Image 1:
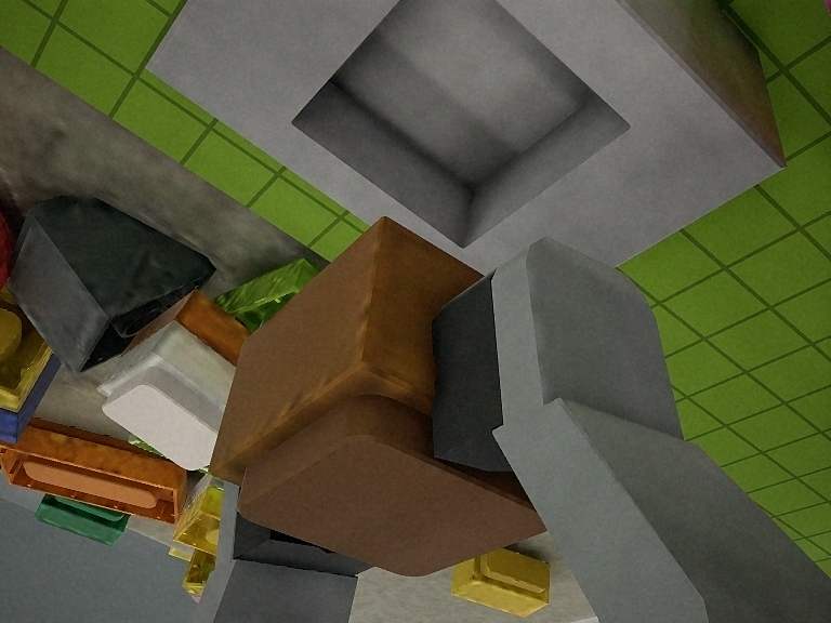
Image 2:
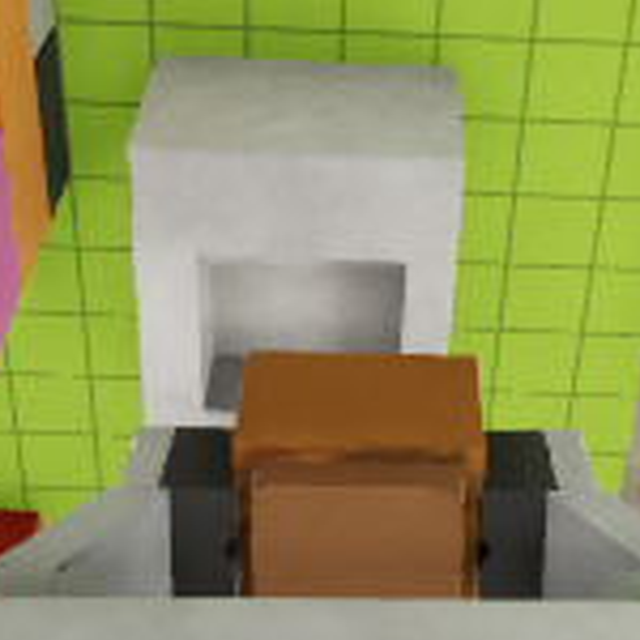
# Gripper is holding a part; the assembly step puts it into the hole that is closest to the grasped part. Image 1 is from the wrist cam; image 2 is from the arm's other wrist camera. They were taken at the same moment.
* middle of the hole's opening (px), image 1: [454, 124]
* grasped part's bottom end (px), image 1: [411, 340]
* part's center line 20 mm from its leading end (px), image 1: [395, 486]
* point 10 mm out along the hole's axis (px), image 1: [445, 170]
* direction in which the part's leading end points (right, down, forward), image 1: [0.09, -0.78, 0.62]
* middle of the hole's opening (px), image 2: [300, 339]
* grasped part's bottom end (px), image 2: [360, 442]
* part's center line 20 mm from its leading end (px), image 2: [356, 548]
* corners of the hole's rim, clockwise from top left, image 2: [196, 254], [407, 262], [397, 418], [201, 411]
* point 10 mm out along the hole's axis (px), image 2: [296, 381]
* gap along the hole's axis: 29 mm
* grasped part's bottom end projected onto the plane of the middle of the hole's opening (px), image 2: [364, 311]
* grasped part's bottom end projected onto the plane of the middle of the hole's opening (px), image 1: [441, 192]
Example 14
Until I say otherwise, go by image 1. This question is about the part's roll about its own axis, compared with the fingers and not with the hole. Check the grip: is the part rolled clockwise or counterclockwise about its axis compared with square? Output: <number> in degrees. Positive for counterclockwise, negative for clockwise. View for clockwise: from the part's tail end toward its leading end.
0
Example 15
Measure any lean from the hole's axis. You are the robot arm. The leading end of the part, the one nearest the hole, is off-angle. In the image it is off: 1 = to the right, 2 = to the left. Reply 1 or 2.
2
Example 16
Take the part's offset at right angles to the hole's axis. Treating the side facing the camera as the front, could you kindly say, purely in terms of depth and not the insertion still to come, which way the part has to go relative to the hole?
Toward the front
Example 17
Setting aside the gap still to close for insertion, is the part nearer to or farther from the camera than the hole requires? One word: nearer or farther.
farther
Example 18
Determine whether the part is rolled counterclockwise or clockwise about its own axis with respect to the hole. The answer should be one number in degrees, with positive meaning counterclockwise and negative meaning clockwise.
1
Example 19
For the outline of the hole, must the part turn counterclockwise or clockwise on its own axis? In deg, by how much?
clockwise, 1 degree
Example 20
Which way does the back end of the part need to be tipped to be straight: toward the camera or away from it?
The back end needs to be tipped toward the camera.
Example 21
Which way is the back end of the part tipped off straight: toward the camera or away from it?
The back end is tipped away from the camera.
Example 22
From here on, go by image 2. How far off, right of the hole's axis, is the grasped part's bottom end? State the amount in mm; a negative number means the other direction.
10
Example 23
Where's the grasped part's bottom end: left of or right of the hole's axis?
right
